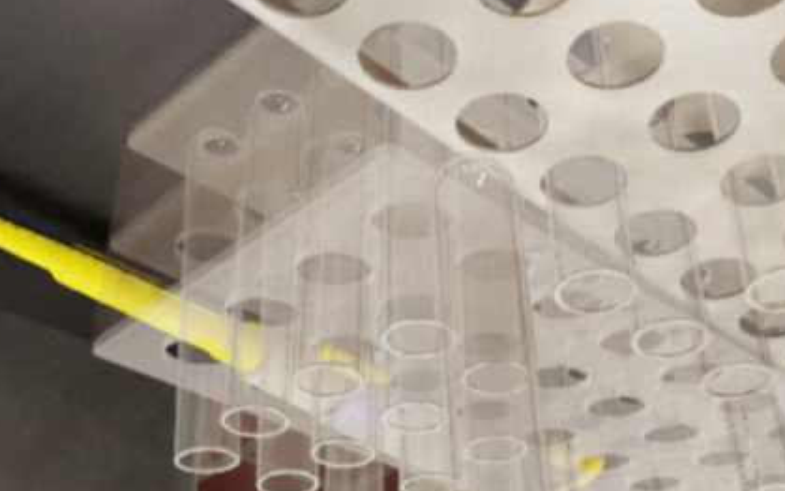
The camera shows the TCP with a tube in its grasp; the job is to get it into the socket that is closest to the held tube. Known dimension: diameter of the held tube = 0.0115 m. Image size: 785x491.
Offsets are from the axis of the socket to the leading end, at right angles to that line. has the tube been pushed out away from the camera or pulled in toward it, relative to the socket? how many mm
pulled in toward the camera, 3 mm

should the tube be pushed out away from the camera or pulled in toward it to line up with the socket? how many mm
pushed out away from the camera, 3 mm

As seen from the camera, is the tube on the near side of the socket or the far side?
near

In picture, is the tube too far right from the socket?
No

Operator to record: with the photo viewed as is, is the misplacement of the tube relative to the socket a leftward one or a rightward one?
Leftward

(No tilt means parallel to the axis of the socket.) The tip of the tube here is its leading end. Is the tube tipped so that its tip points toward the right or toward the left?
Its tip points toward the left.
